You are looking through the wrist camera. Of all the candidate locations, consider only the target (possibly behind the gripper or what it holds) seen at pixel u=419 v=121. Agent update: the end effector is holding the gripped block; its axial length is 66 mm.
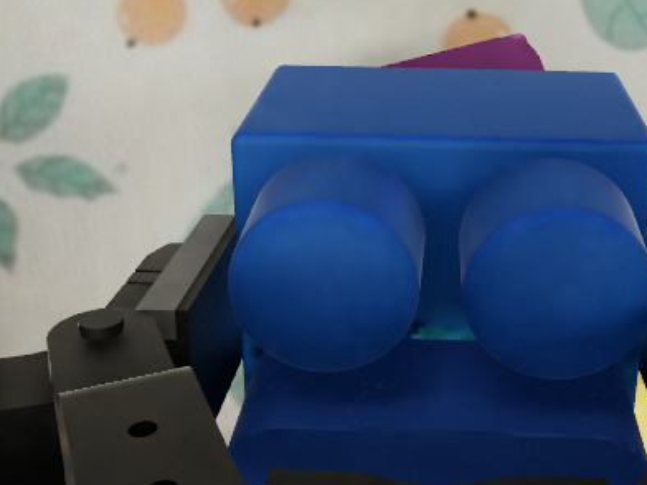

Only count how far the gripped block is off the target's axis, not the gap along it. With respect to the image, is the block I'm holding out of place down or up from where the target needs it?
down

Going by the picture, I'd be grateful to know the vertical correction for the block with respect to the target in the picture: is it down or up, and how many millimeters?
Up, 20.7 mm

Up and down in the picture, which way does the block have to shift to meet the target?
Up

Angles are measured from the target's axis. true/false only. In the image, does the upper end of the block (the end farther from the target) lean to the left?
true

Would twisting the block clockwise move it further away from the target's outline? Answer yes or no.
Yes

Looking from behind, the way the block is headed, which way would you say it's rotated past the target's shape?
Clockwise.

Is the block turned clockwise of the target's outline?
Yes.

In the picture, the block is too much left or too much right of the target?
Too much right

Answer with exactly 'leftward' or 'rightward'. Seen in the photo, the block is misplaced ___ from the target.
rightward

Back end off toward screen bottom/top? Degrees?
Toward screen bottom, 22°
